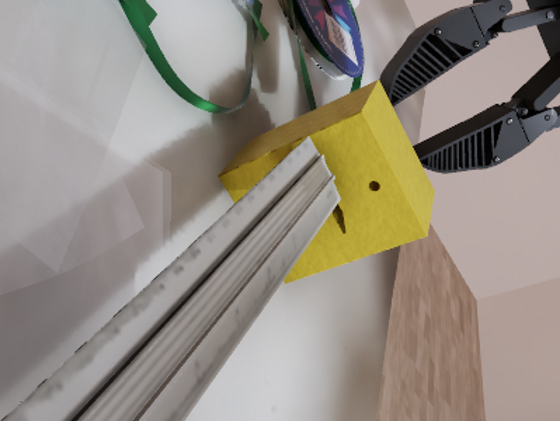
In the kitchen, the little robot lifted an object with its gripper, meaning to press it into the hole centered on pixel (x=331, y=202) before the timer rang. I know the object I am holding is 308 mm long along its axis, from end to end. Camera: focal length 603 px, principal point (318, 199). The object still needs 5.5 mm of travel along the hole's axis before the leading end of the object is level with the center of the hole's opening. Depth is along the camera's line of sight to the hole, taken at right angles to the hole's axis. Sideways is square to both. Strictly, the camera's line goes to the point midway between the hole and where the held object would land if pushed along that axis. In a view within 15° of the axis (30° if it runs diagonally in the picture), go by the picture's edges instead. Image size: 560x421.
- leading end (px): (326, 167)
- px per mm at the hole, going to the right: 2.2
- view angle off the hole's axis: 31°
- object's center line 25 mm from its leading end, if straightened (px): (312, 192)
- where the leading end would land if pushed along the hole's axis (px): (329, 162)
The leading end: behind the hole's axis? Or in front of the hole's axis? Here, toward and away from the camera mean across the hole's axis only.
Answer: in front
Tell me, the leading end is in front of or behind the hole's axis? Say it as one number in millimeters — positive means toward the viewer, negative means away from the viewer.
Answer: 18.1
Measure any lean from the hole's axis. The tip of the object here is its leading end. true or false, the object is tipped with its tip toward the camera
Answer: false
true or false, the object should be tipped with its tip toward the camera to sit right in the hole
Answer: true
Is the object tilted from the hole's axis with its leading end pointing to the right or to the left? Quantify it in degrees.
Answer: right, 5°
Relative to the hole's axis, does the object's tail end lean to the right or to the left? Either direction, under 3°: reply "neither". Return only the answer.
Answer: left
